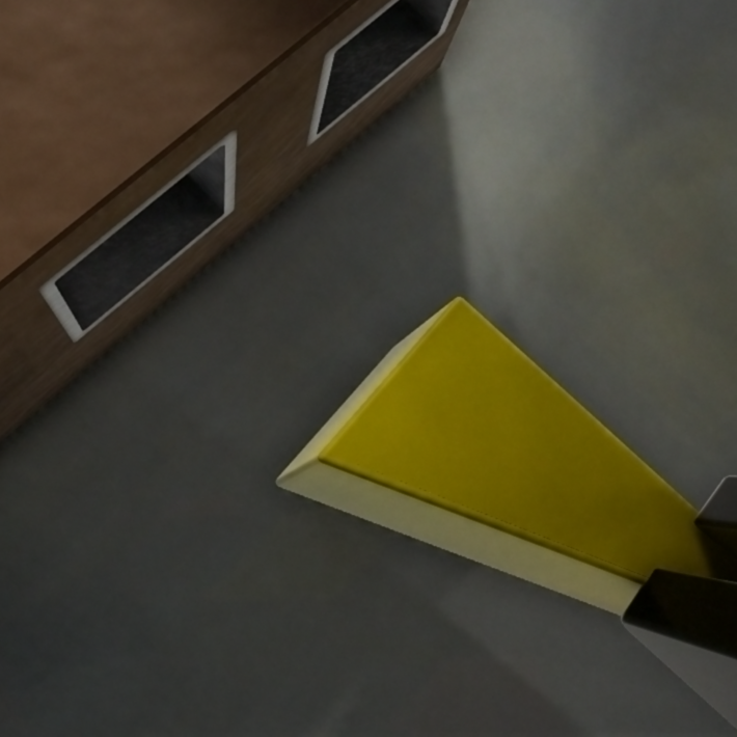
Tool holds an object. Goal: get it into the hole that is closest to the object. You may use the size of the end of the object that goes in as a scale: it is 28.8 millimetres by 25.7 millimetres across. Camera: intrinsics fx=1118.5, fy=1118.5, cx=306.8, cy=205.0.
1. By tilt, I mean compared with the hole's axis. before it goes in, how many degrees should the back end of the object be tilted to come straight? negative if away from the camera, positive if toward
+5°
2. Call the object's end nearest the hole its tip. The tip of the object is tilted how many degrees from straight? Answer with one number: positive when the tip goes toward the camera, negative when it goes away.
+5°
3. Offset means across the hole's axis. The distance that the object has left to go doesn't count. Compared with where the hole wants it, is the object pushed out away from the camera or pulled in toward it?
Pulled in
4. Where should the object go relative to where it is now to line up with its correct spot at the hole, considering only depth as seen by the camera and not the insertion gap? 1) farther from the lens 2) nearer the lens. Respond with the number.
1
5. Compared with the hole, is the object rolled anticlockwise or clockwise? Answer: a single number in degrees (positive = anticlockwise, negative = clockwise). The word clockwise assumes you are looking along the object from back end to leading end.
-6
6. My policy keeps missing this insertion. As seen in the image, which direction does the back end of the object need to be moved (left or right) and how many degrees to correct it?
Left, 4 degrees
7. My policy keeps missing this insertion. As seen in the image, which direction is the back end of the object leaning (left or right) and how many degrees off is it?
Right, 4 degrees
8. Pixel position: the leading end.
(360, 393)
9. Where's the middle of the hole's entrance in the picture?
(149, 244)
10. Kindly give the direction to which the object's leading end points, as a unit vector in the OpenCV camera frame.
[-0.73, -0.68, 0.09]
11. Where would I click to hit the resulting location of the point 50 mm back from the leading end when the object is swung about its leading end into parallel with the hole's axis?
(661, 719)
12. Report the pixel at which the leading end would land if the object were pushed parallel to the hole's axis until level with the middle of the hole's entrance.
(180, 198)
